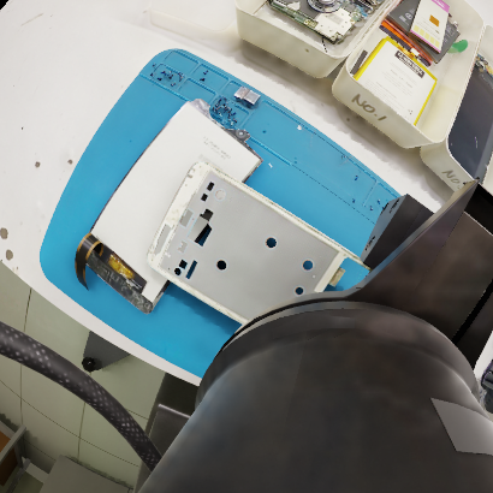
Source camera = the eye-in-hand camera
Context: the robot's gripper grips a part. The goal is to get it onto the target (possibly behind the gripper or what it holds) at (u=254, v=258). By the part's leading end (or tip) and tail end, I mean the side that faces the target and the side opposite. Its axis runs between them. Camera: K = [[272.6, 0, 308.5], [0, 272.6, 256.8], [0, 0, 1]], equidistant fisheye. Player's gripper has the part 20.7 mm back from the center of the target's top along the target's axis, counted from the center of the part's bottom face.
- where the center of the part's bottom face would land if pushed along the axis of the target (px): (266, 267)
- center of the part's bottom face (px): (270, 273)
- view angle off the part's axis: 16.1°
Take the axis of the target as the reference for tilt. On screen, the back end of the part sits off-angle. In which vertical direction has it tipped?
Down
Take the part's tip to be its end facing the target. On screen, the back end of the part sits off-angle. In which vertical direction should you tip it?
Up
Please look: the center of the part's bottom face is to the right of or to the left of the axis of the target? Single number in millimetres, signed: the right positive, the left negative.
8
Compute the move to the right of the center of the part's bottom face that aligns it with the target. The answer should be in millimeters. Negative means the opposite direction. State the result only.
-8
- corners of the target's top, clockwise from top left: (167, 40), (458, 249), (344, 430), (33, 268)
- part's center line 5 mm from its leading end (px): (270, 275)
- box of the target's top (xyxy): [33, 40, 458, 430]
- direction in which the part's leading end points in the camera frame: [-0.10, -0.22, 0.97]
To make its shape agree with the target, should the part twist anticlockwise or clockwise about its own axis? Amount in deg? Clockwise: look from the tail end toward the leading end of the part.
clockwise, 0.8°
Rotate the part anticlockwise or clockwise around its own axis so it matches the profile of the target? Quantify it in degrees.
clockwise, 0.8°
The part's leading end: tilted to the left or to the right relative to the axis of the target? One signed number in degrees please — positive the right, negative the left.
9.2
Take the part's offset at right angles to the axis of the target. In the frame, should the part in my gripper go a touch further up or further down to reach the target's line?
up
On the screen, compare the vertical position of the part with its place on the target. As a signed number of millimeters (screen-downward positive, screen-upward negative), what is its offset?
+7 mm
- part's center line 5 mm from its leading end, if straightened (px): (271, 274)
